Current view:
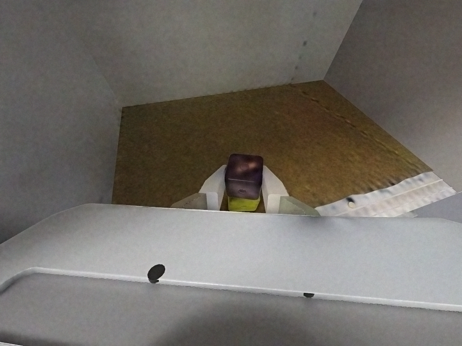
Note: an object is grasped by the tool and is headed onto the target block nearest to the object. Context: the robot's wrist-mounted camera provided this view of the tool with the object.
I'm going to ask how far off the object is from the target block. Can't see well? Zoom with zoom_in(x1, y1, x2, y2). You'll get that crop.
zoom_in(200, 120, 300, 220)
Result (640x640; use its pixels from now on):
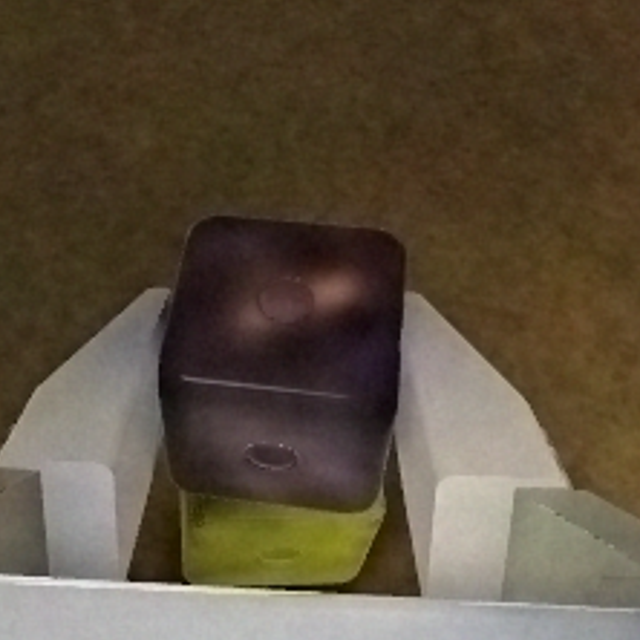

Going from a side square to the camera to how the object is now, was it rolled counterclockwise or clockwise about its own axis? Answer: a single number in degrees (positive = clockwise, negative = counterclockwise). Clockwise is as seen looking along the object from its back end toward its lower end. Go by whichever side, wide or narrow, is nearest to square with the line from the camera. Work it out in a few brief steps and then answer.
Across its lower end, its midline runs from (187, 411) to (378, 433)
Square to the camera, that would run from (186, 418) to (379, 426)
So it's rolled about 5° clockwise
Answer: 5

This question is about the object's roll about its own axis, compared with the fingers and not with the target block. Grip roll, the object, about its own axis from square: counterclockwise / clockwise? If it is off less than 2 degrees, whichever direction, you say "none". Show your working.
Across its lower end, its midline runs from (187, 411) to (378, 433)
Square in the fingers, that would run from (186, 418) to (379, 426)
So it's rolled about 5° clockwise
Answer: Clockwise

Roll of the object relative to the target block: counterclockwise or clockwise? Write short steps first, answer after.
Across its lower end, its midline runs from (187, 411) to (378, 433)
Matched to the target block, that would run from (186, 428) to (378, 416)
So it's rolled about 12° clockwise
Answer: Clockwise

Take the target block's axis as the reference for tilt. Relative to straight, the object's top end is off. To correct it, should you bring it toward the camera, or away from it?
toward

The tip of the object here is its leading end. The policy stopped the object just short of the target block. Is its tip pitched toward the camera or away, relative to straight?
Its tip is pitched toward the camera.

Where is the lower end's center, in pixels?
(281, 422)

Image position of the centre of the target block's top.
(278, 428)

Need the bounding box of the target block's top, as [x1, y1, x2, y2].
[183, 348, 383, 518]

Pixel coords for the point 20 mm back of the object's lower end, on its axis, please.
(284, 358)

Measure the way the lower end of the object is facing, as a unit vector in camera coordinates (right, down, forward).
[0.05, 0.59, 0.80]

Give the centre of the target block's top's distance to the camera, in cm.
18.3 cm

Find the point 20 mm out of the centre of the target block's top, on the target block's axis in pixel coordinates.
(289, 371)

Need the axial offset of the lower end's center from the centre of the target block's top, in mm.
2.3

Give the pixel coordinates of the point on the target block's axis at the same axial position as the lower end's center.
(280, 422)

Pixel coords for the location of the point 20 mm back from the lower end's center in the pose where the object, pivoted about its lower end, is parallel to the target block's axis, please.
(292, 363)

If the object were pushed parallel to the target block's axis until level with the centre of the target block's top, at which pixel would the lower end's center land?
(280, 428)

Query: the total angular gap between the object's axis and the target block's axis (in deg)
5
